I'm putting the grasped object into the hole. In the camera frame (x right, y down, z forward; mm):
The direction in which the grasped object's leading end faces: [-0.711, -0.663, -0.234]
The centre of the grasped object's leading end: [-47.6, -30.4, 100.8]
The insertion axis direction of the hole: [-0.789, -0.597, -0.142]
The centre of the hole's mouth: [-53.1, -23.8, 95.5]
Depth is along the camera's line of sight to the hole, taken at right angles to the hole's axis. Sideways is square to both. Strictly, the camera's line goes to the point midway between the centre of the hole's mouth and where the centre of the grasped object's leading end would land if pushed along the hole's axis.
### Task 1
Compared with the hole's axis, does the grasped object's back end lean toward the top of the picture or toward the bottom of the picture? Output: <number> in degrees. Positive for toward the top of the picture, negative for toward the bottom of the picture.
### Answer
-5
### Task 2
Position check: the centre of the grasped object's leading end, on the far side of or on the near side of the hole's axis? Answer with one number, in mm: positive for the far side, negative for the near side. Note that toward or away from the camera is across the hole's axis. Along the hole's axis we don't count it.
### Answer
5
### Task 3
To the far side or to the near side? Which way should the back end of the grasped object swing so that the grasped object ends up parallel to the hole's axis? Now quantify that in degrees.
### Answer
Near side, 6 deg
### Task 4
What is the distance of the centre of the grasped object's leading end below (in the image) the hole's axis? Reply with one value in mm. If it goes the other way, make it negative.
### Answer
-9
